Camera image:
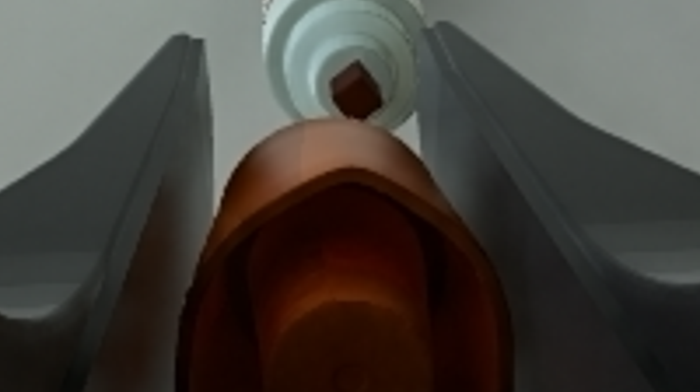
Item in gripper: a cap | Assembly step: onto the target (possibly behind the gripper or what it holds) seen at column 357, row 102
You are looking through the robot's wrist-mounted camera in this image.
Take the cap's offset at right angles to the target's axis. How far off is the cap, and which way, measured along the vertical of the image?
1 mm toward the top

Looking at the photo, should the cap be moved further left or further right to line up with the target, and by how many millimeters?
Further right, 4 mm

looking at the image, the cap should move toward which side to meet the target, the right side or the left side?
the right side

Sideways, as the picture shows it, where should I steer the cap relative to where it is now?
Further right
